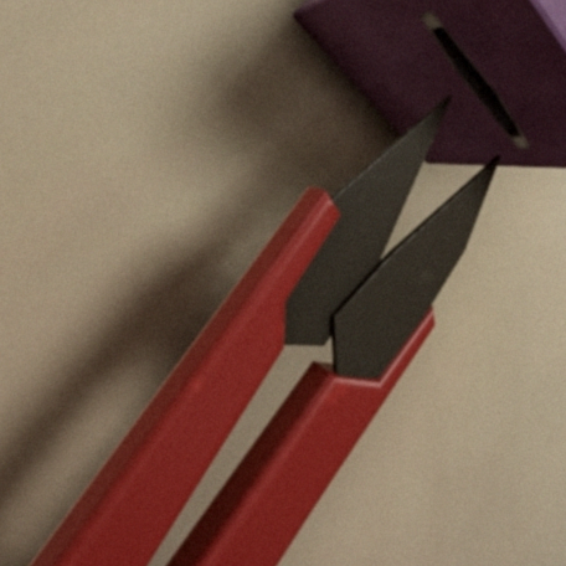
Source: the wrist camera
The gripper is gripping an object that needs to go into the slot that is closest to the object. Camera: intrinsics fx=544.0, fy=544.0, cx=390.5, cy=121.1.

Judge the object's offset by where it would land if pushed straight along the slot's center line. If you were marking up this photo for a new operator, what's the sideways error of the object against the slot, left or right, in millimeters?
Right, 3 mm

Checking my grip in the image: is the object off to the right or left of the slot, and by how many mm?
Right, 3 mm

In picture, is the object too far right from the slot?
Yes

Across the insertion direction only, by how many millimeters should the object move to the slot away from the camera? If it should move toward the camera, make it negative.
-3 mm
